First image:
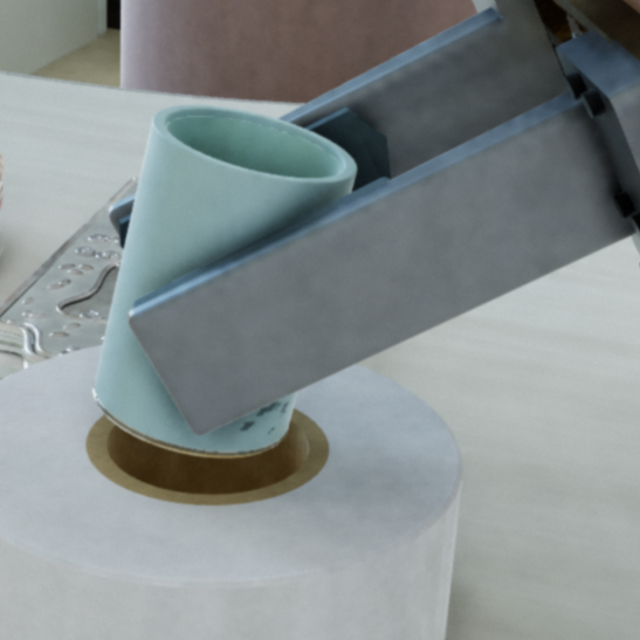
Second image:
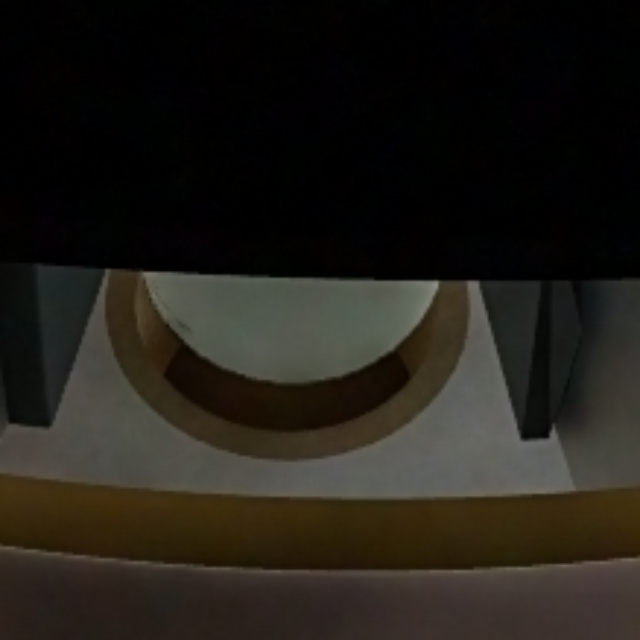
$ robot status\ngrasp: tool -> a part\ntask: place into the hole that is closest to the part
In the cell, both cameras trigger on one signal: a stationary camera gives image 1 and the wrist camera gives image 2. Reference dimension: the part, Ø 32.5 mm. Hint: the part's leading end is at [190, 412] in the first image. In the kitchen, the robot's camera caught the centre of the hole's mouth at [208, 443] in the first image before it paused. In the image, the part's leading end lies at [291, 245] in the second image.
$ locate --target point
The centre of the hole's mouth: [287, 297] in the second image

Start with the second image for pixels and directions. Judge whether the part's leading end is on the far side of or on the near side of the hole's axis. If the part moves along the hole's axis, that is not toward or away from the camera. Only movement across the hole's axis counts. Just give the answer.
Far side
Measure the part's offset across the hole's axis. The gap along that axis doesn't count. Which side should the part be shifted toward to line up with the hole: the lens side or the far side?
the lens side
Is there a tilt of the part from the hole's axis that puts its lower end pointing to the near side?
No
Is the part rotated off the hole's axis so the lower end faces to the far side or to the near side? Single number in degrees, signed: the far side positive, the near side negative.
11
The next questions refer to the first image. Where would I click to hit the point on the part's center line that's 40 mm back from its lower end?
[245, 187]
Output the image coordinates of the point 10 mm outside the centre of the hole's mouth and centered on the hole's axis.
[210, 390]
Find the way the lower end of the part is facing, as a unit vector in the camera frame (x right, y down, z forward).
[-0.27, 0.89, 0.36]
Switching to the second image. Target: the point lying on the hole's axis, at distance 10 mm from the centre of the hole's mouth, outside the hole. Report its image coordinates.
[287, 249]
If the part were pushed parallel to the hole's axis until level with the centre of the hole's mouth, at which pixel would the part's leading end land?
[291, 273]
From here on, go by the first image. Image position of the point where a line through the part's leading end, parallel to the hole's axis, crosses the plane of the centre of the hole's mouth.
[189, 443]
